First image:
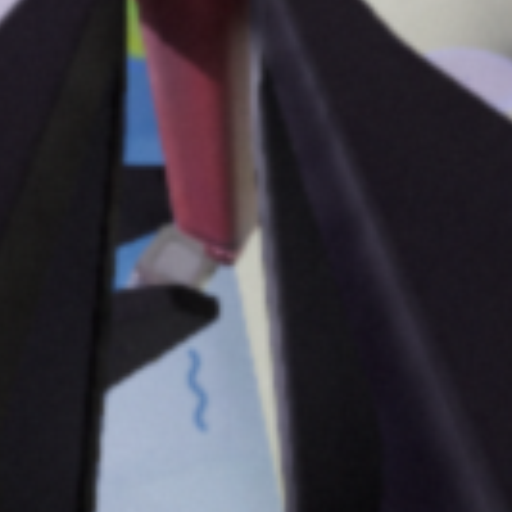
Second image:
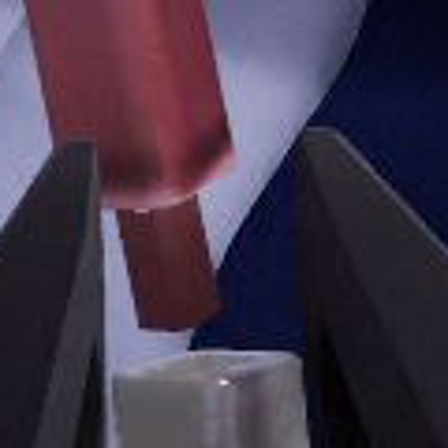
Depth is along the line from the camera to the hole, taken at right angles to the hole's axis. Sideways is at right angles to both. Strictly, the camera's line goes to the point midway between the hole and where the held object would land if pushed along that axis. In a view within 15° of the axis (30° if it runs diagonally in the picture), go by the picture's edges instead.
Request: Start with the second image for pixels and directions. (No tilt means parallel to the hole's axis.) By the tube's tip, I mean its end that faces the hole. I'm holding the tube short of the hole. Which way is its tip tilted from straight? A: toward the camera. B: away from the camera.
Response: B
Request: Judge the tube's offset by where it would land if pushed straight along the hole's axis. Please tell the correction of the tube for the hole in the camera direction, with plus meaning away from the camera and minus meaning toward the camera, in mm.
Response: -7.9 mm
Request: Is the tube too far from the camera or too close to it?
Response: Too far from the camera, by 7.9 mm.
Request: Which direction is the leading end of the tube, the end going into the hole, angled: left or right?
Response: right
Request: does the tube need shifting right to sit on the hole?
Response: yes
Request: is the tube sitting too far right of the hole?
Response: no
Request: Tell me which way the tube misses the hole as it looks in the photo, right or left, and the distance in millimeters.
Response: Left, 1.9 millimeters
